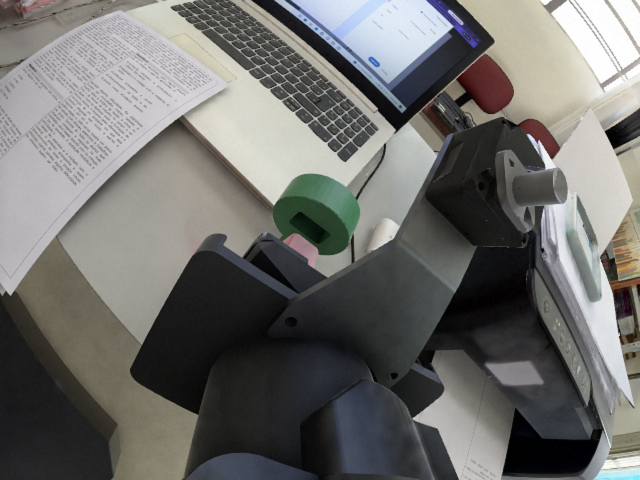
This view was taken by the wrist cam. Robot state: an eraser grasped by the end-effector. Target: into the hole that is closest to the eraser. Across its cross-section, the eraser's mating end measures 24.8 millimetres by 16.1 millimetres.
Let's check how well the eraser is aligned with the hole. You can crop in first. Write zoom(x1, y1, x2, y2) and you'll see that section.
zoom(270, 190, 370, 290)
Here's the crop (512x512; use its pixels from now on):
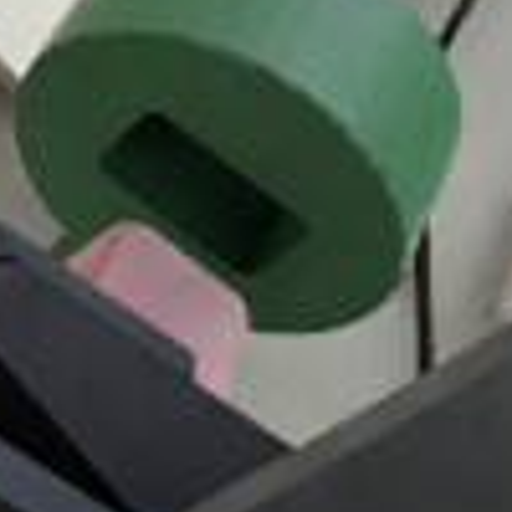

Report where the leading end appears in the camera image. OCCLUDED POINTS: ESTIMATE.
(161, 275)

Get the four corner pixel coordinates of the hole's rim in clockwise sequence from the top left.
(91, 164), (152, 106), (317, 231), (246, 280)

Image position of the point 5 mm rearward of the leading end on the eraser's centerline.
(148, 304)

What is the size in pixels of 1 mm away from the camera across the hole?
4.3

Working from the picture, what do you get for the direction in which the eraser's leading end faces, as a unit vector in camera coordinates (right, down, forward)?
[0.30, -0.74, 0.60]

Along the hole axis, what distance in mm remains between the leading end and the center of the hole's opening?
13.8 mm

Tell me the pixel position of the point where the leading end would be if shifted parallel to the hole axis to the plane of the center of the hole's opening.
(203, 200)

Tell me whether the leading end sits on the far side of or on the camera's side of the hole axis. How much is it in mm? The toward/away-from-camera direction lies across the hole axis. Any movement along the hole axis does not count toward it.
0.5 mm to the far side

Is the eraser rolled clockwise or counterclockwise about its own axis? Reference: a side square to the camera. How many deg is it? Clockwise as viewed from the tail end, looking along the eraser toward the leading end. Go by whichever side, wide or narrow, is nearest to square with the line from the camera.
19° clockwise

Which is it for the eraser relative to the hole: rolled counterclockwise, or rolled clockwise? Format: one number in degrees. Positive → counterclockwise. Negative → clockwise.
-3

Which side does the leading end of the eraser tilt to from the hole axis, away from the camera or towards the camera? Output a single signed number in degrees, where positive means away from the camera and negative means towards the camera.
3

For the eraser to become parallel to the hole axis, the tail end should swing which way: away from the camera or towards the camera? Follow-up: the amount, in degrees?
3° away

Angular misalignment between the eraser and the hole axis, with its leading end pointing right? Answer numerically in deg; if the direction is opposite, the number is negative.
-4
